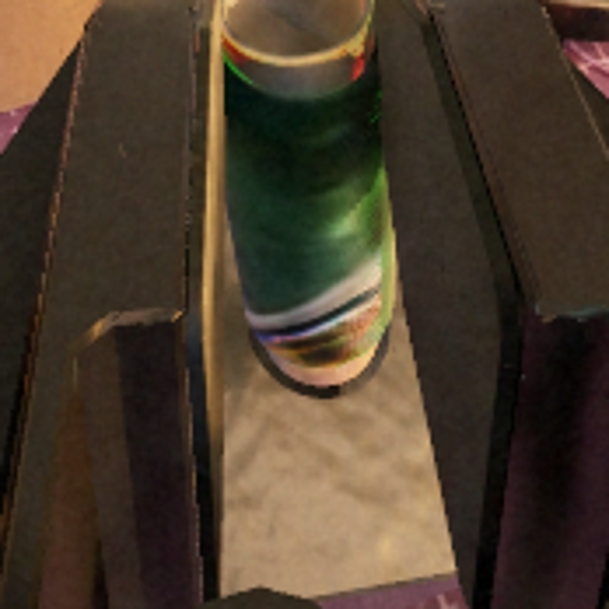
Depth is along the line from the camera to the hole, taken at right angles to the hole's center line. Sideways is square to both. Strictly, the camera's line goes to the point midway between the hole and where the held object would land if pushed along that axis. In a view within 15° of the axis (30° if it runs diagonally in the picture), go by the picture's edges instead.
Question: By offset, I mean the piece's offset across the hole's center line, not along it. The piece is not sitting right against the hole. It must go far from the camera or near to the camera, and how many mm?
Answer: Far from the camera, by 4.3 mm.
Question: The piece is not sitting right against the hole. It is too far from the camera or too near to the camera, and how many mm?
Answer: Too near to the camera, by 4.3 mm.
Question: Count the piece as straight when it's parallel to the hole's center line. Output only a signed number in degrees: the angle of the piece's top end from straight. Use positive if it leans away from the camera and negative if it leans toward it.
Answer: 4
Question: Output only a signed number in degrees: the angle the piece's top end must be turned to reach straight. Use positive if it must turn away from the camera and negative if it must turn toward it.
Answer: -4
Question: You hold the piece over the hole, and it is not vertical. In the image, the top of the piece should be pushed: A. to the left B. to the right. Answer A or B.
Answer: B
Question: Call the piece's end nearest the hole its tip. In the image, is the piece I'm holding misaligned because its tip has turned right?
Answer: Yes
